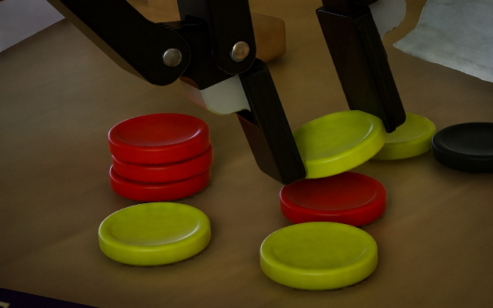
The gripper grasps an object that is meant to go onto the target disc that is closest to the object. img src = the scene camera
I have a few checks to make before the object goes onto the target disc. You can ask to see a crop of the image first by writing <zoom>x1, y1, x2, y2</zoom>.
<zoom>250, 50, 490, 290</zoom>
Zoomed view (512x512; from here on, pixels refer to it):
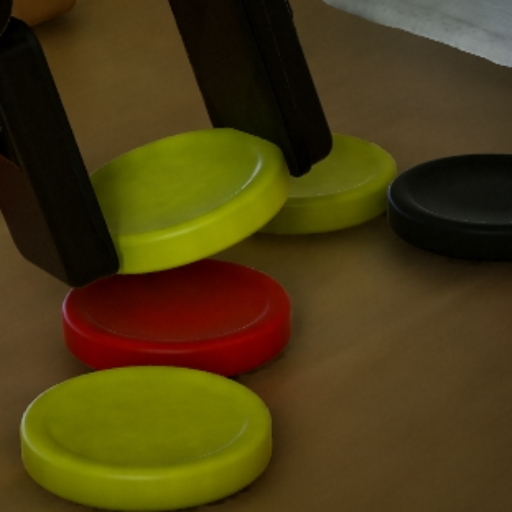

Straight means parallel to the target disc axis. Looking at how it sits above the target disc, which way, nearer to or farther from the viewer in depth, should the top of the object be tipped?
Away from the viewer

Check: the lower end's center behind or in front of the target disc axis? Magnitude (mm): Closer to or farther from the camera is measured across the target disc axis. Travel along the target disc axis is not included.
Behind, 0.2 mm

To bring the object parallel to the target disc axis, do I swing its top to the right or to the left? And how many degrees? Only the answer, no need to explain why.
Right, 16°

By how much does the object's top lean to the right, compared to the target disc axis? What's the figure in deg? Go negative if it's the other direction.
-16
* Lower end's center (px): (181, 217)
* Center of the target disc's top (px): (176, 299)
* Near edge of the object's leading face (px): (184, 268)
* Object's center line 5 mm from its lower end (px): (170, 185)
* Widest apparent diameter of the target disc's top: 228 px
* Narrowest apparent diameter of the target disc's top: 92 px
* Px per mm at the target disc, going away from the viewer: 2.9
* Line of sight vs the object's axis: 66°
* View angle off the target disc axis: 66°
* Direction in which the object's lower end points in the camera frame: [0.32, 0.86, 0.39]
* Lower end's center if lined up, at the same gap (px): (174, 217)
